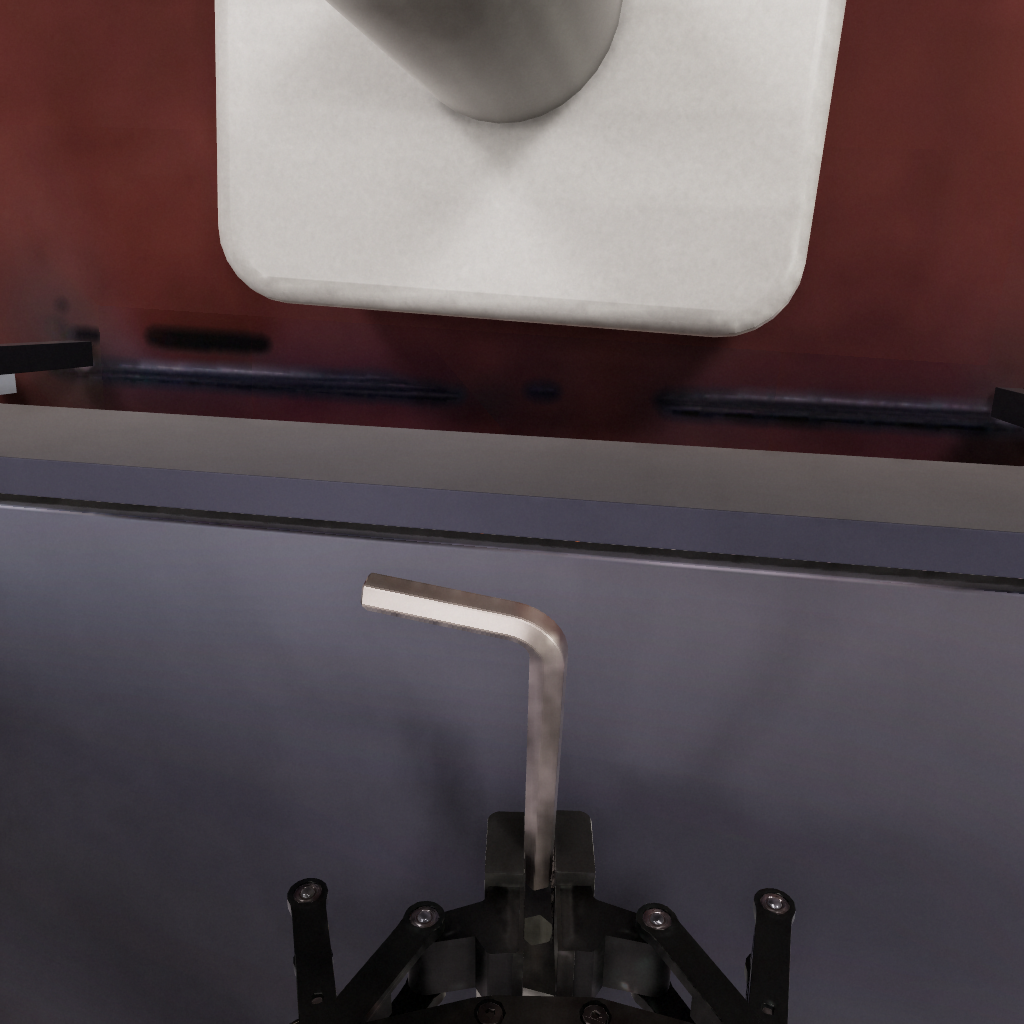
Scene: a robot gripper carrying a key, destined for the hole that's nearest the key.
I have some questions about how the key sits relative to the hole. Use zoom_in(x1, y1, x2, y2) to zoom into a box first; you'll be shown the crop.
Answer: zoom_in(420, 750, 660, 990)
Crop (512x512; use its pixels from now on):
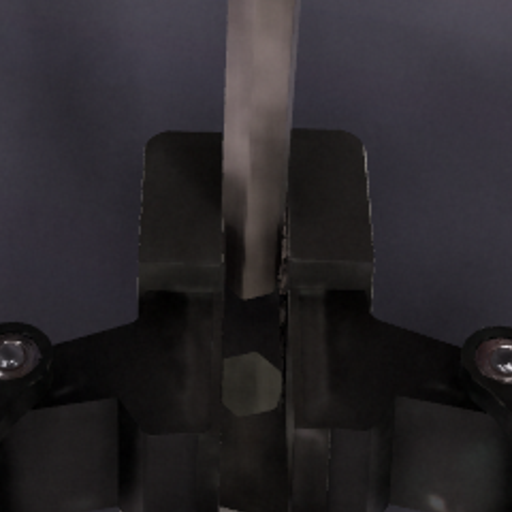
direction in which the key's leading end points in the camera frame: [-0.01, 0.77, 0.64]
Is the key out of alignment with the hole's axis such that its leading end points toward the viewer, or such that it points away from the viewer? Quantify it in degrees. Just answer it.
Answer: 14° away
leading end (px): (250, 271)
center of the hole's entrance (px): (247, 383)
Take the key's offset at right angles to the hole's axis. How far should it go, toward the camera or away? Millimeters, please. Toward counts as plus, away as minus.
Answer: +5.3 mm
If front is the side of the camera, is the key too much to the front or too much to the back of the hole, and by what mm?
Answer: Too much to the back, 5.3 mm.
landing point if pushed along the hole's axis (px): (248, 336)
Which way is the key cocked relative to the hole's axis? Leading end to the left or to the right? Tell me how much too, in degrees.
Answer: 1° left
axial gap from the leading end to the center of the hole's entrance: 9.2 mm
